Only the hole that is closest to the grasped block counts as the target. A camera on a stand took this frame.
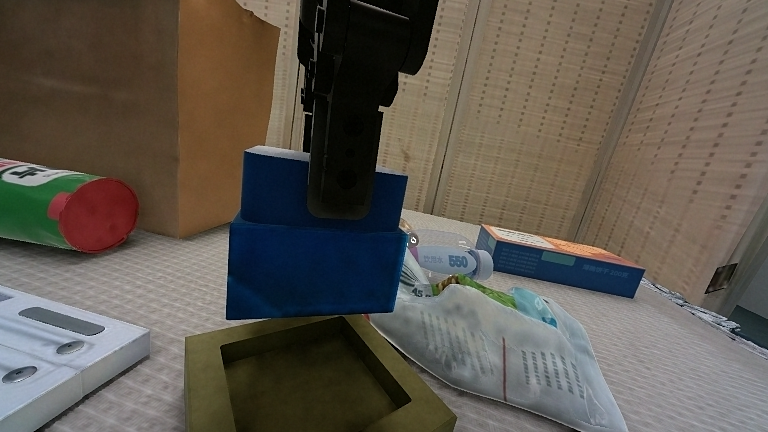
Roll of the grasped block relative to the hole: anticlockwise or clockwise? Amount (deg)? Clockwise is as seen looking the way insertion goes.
clockwise, 18 degrees
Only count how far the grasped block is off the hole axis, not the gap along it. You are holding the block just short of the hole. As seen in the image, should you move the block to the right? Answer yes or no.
Yes
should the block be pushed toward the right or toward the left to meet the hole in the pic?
toward the right
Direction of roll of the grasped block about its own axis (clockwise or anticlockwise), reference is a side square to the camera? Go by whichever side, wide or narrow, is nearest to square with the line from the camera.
anticlockwise
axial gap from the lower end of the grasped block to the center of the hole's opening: 35.1 mm
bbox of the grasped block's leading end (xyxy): [224, 249, 394, 320]
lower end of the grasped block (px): (312, 276)
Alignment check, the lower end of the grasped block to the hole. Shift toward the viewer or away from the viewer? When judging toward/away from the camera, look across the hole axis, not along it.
toward
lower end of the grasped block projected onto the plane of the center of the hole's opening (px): (303, 337)
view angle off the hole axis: 46 degrees
